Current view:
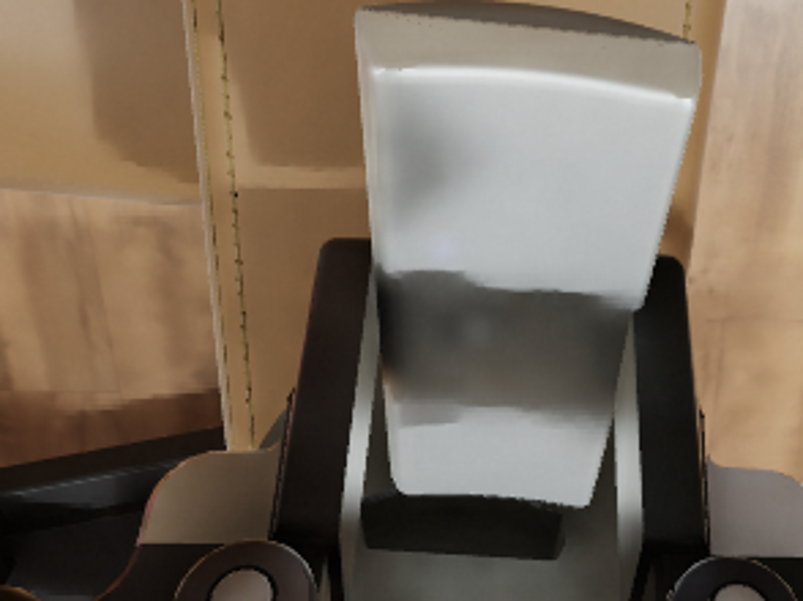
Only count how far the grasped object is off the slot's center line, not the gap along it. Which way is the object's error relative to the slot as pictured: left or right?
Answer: Right
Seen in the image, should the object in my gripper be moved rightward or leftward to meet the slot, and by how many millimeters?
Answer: Leftward, 4.7 mm
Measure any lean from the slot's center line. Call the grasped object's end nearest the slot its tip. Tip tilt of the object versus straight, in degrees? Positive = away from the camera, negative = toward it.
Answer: -4°
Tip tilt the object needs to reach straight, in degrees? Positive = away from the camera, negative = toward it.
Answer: +4°
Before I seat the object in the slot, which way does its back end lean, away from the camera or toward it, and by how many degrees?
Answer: Away from the camera, by 4 degrees.
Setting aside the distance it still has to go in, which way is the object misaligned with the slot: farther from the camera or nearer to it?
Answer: Farther
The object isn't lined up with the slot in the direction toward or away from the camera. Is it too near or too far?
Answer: Too far
